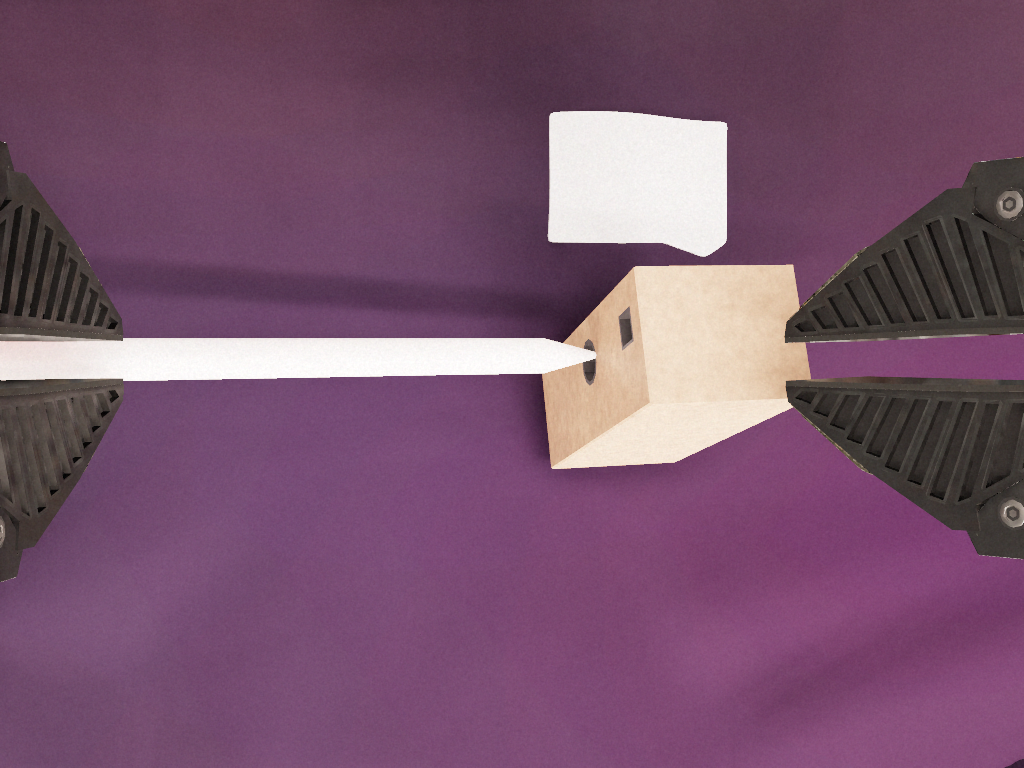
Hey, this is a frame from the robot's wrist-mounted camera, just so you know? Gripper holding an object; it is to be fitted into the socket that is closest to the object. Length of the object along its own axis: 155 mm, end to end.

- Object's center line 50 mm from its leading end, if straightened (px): x=397, y=361
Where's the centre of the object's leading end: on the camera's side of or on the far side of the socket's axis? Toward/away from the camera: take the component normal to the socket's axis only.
Camera's side
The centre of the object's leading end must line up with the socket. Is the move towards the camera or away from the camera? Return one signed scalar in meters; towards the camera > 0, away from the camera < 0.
-0.006
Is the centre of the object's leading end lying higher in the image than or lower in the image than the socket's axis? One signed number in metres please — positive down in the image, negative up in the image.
-0.002
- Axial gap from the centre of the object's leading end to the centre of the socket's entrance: 0.000 m
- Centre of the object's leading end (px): x=595, y=355
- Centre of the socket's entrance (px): x=589, y=362
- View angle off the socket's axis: 73°
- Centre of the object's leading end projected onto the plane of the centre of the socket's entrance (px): x=596, y=355
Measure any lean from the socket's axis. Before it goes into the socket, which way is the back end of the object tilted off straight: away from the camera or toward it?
The back end is tilted 14° toward the camera.
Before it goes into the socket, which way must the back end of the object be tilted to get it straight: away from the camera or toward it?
The back end must be tilted 14° away from the camera.
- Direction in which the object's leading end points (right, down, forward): [0.89, -0.02, 0.46]
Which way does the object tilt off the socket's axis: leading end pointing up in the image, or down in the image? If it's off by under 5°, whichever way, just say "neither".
neither
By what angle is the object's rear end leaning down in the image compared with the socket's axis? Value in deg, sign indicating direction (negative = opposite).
-1
